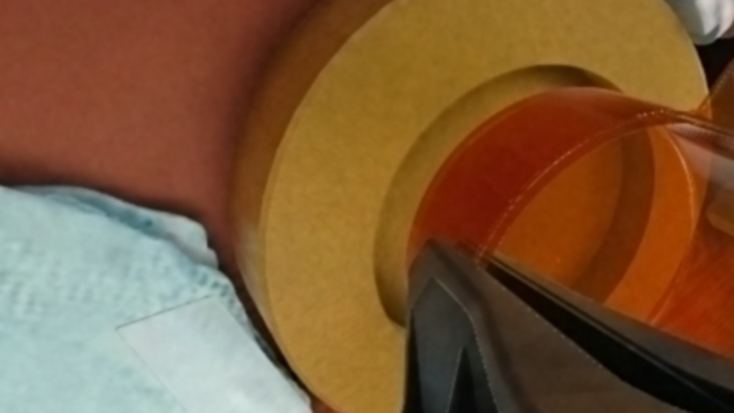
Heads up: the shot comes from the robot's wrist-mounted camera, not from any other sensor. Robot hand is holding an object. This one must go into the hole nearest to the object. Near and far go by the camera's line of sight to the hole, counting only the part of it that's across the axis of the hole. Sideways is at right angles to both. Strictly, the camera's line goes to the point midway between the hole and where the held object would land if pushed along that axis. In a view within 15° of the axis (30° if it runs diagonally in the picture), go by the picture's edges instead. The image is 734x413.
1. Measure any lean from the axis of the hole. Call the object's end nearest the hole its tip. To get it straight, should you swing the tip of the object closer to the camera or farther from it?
closer

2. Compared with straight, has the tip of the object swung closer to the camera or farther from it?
farther

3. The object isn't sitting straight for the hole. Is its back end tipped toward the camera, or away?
Toward

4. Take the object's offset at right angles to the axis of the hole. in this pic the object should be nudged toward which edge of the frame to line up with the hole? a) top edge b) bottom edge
b

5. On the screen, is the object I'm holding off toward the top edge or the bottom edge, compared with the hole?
top

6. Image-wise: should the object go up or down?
Down
